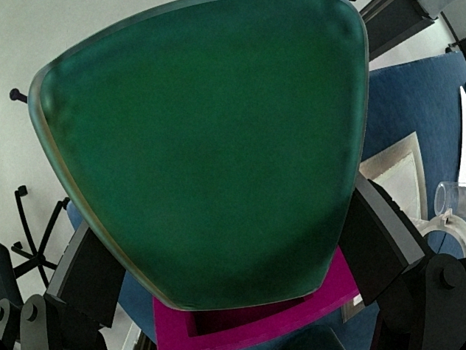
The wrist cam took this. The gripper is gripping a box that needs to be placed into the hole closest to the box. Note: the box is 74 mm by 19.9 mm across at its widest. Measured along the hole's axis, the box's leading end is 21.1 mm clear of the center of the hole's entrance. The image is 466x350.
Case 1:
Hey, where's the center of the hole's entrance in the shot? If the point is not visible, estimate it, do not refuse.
(247, 306)

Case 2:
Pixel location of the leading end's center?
(242, 290)

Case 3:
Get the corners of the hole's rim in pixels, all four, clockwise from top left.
(182, 305), (298, 269), (314, 296), (188, 337)

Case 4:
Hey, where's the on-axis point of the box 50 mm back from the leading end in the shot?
(221, 229)

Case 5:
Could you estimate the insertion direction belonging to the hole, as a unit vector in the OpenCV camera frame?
[0.15, 0.84, 0.53]

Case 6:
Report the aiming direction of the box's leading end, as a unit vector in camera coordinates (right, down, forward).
[0.16, 0.84, 0.52]

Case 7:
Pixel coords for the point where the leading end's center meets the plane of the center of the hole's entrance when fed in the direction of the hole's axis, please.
(246, 302)

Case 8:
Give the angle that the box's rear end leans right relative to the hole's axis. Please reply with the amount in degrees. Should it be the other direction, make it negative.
-1

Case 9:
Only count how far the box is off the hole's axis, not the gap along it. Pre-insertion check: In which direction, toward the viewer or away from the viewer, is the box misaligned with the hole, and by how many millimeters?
Away from the viewer, 2.2 mm

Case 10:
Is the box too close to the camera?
No.

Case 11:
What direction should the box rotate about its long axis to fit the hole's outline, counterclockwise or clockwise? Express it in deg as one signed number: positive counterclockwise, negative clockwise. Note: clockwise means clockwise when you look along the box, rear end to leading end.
+12

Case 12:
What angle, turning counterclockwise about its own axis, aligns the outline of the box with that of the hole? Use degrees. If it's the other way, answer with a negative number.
+12

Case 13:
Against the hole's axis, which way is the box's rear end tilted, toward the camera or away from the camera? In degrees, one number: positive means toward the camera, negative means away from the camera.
-1

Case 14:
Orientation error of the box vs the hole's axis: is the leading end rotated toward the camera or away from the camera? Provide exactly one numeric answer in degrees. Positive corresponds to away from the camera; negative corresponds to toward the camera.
-1

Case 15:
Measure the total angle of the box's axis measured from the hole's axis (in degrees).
1 degree
